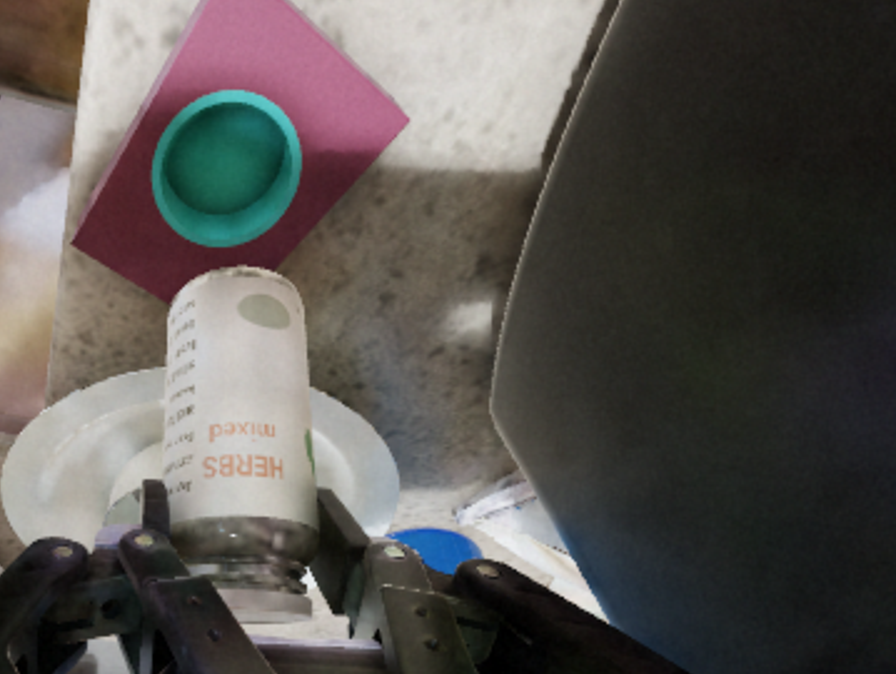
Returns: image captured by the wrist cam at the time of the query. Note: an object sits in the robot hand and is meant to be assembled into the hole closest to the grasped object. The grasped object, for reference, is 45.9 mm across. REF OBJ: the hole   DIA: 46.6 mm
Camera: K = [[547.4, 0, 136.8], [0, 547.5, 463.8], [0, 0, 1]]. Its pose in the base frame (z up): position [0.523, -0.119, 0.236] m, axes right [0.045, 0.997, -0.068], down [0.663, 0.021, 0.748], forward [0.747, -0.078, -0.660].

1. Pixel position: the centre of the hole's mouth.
(225, 176)
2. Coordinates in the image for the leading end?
(234, 306)
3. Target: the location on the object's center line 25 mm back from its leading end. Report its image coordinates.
(235, 368)
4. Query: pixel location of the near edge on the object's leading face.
(228, 263)
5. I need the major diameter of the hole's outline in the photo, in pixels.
141
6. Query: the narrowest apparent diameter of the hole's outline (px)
127
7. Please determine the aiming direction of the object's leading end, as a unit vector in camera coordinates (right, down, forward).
[0.05, -0.93, 0.36]
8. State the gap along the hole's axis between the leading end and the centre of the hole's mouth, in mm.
39.9
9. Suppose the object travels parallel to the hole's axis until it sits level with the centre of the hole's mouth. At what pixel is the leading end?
(229, 250)
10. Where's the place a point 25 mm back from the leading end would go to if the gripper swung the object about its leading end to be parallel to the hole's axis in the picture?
(238, 350)
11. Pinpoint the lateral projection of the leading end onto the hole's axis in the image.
(229, 227)
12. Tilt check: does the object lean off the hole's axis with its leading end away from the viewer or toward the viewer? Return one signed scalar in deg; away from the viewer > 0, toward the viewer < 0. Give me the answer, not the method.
-20.0
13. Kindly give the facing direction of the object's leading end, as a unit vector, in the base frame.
[-0.35, 0.00, -0.94]
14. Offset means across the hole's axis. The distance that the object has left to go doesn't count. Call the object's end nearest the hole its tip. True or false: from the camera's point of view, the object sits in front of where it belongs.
False
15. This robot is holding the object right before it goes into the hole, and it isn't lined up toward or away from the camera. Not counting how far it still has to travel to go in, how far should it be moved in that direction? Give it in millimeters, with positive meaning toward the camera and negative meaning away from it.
+28.3 mm
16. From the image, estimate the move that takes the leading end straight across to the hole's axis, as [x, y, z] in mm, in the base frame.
[-28.1, -3.8, 0.0]
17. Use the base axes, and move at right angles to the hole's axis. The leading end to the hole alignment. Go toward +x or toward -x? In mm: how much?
28.1 mm -x
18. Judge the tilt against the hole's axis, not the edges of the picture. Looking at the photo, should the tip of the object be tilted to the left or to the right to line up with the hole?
To the left.
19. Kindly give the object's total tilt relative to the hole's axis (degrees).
20.3
